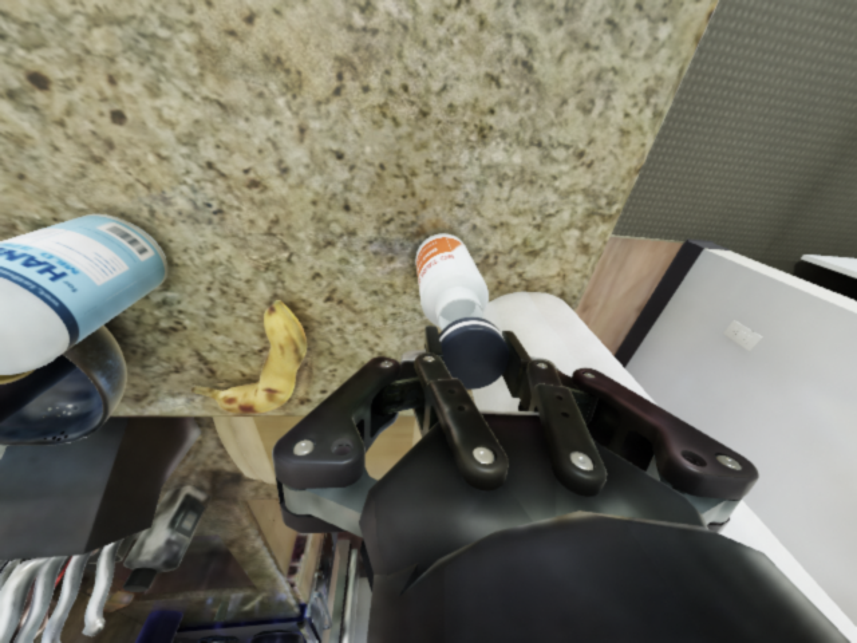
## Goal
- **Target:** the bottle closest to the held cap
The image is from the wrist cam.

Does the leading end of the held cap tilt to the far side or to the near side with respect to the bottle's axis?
far side
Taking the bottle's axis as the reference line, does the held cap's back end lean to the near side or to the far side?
near side
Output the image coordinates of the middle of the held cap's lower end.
(469, 347)
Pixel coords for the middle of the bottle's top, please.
(460, 318)
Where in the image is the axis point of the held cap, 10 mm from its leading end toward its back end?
(471, 356)
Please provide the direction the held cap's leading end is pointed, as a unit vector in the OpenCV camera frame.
[-0.02, -0.44, 0.90]
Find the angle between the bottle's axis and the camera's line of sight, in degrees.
36
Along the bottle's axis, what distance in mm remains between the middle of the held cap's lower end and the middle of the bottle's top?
33 mm
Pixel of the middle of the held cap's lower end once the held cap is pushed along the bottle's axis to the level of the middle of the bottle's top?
(459, 315)
